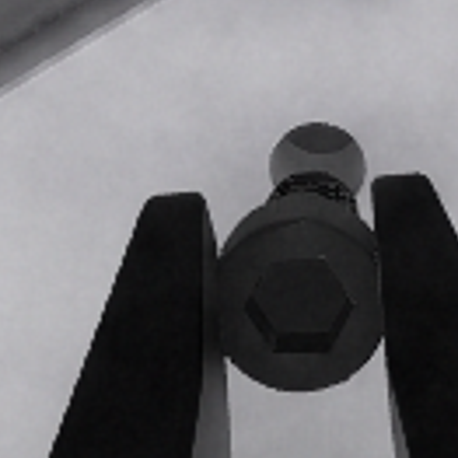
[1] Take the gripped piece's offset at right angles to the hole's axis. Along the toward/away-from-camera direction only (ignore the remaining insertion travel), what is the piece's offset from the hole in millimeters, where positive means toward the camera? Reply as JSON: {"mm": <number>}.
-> {"mm": 2.2}

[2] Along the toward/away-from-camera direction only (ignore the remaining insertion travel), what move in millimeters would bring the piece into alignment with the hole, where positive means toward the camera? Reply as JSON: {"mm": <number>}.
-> {"mm": -2.2}

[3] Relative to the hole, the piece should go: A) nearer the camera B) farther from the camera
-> B

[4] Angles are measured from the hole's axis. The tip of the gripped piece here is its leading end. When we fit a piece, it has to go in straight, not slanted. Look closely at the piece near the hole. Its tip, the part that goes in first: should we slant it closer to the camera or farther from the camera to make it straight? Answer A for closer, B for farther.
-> A

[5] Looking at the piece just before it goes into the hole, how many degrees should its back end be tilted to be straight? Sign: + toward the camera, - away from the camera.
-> -12°

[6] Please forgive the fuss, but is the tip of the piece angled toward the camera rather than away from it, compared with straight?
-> No
